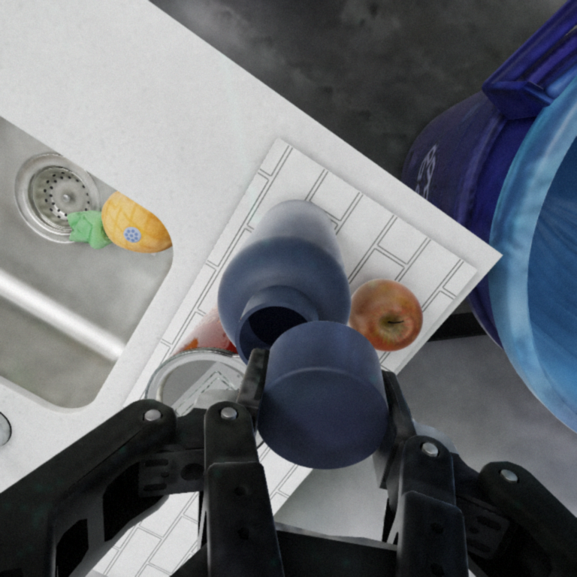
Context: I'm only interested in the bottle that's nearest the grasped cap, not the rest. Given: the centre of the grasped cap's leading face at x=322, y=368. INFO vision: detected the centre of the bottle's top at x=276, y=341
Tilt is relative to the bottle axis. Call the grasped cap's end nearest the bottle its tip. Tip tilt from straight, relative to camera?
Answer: 7° toward the camera.
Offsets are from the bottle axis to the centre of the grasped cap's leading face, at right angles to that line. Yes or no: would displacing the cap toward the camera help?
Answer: No
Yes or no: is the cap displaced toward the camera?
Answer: Yes
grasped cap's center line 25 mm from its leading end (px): x=321, y=416
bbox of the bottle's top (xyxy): [235, 301, 319, 378]
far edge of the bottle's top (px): x=274, y=378
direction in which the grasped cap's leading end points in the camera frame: [0.09, -0.43, 0.90]
